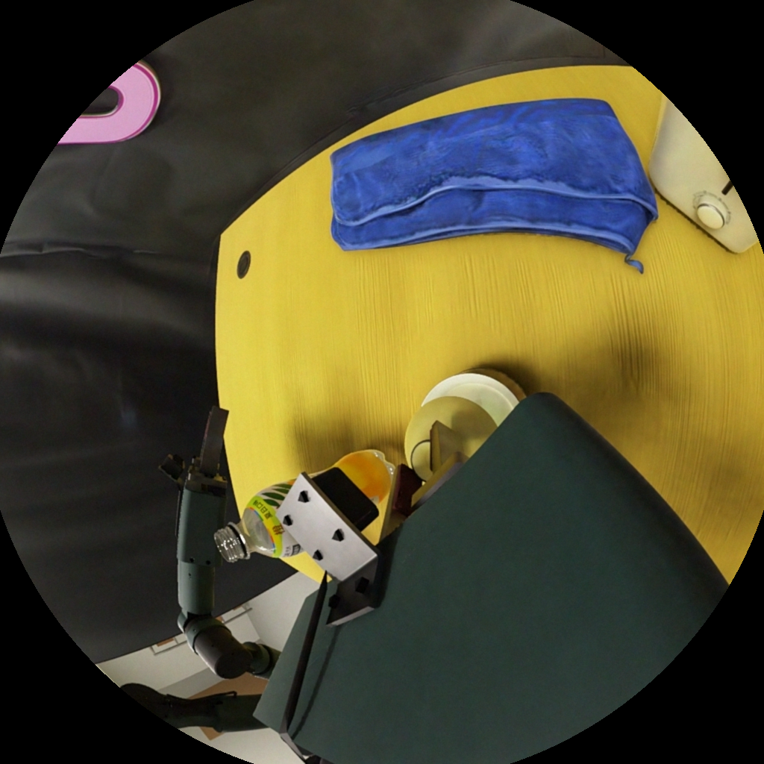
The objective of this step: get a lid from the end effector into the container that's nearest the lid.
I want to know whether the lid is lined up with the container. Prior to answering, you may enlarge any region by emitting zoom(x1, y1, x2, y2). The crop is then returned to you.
zoom(370, 320, 580, 530)
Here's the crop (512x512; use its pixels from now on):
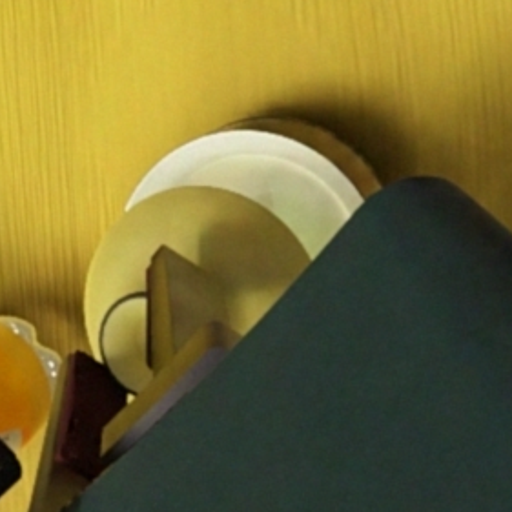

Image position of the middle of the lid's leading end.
(198, 318)

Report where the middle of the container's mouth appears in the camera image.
(242, 275)

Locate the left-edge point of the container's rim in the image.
(118, 258)

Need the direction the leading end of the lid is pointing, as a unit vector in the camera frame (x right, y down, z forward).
[0.62, -0.02, 0.79]

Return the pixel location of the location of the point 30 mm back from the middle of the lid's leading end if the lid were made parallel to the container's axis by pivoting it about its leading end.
(155, 354)

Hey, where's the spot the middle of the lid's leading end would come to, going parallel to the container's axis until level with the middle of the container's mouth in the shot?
(228, 292)

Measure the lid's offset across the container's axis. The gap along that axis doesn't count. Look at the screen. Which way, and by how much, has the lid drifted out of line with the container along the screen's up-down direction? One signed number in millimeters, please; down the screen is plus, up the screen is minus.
+6 mm

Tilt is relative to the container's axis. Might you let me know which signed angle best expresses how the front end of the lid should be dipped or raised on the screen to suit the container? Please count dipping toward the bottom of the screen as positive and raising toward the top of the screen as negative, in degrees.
-2.9°
